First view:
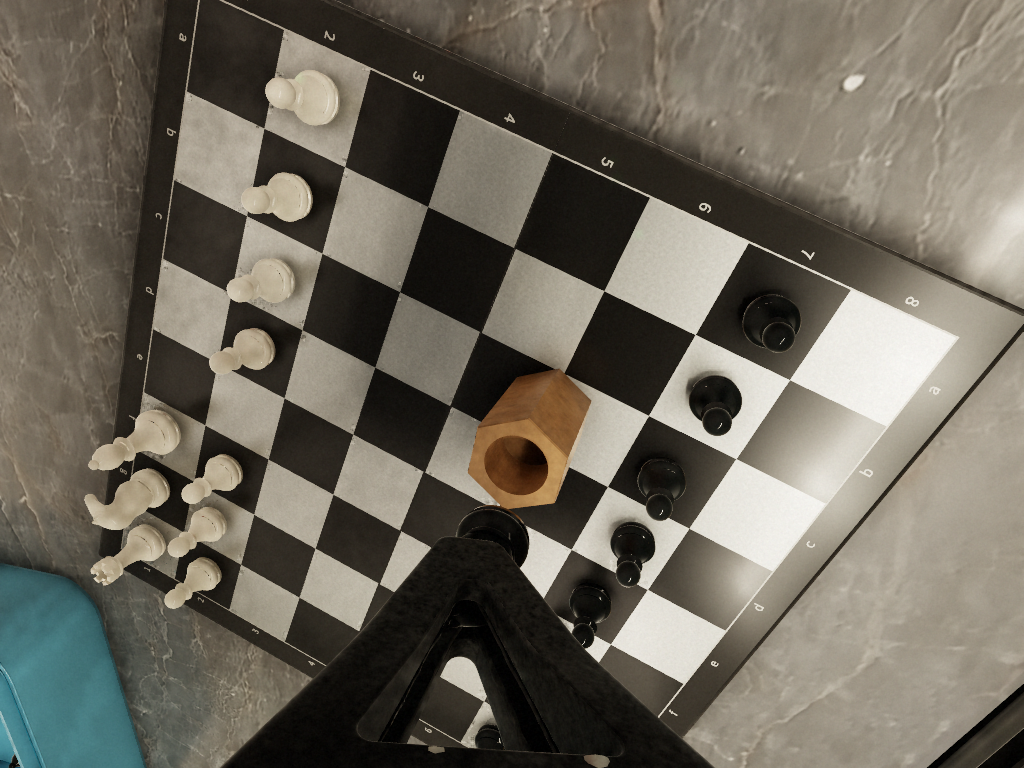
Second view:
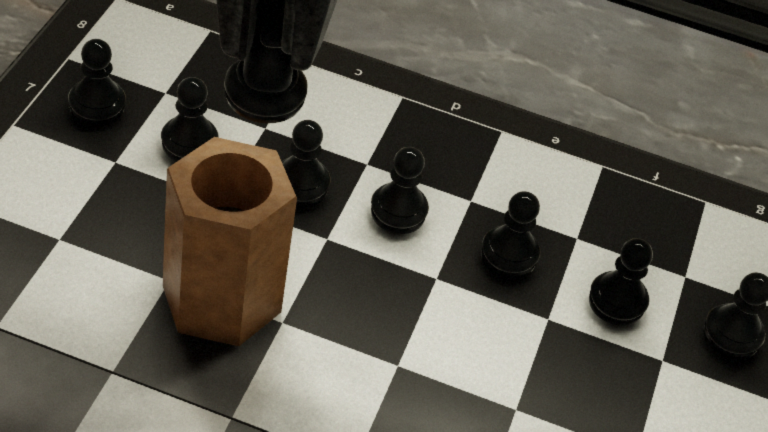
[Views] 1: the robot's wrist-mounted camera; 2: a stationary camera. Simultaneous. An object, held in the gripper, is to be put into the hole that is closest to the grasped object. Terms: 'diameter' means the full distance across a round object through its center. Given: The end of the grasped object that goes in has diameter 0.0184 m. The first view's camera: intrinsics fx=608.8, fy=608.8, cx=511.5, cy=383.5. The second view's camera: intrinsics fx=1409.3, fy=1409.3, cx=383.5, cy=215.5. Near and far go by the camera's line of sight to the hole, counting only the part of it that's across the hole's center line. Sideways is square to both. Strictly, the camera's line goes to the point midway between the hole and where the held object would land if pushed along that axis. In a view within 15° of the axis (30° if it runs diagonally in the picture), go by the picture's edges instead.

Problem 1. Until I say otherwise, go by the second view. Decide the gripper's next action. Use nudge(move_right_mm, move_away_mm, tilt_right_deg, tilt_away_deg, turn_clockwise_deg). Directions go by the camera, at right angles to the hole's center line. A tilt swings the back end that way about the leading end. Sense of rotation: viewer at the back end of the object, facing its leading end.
nudge(-5.6, -2.2, -1, -1, 0)
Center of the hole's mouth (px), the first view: (515, 465)
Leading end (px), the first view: (496, 533)
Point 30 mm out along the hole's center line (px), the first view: (483, 522)
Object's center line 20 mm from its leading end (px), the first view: (471, 584)
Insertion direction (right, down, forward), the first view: [0.27, -0.34, 0.90]
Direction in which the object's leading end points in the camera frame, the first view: [0.26, -0.35, 0.90]
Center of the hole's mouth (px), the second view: (232, 181)
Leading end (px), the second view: (264, 98)
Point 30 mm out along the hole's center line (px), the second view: (240, 87)
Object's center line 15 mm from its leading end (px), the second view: (270, 47)
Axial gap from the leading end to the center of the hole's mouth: 26 mm
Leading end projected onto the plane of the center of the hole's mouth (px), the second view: (256, 177)
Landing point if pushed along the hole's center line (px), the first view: (522, 484)
